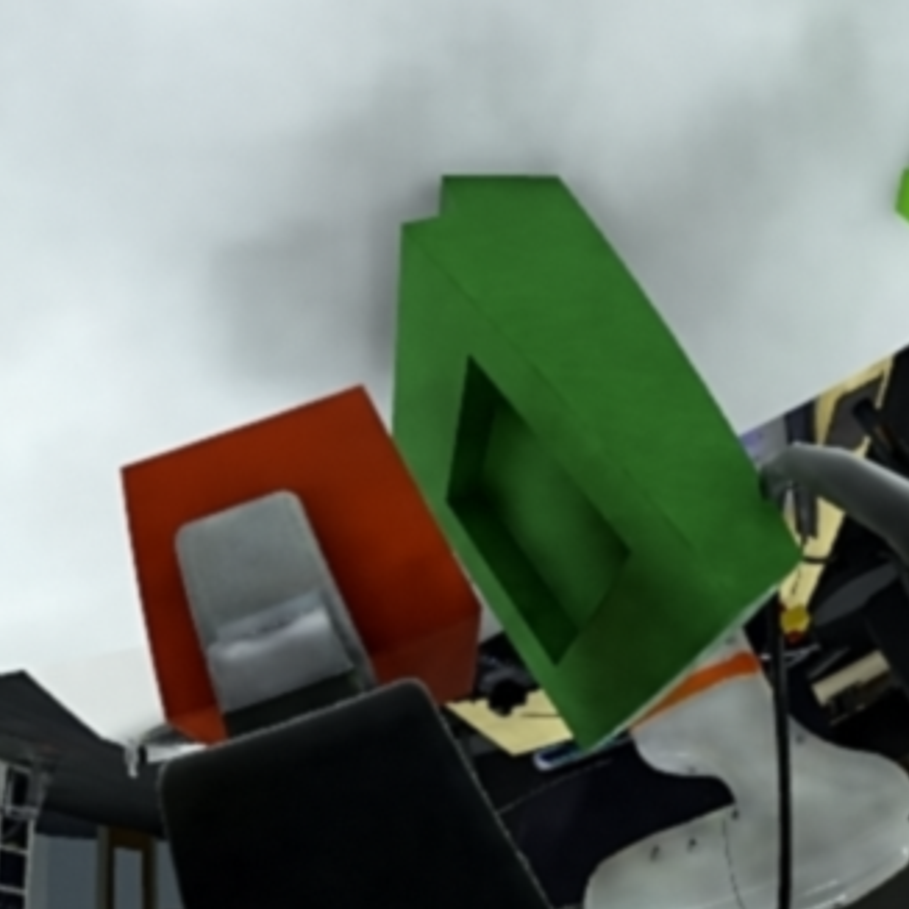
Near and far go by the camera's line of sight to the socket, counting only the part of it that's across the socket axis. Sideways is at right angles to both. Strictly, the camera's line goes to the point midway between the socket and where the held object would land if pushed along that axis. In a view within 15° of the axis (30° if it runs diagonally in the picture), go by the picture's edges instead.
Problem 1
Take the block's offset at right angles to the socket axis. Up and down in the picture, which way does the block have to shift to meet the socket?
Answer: Down

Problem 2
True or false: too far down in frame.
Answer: False

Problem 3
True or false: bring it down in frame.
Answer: True

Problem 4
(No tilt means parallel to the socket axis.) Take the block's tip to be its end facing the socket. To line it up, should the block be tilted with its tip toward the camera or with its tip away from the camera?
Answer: Tilt it 8° with its tip away from the camera.
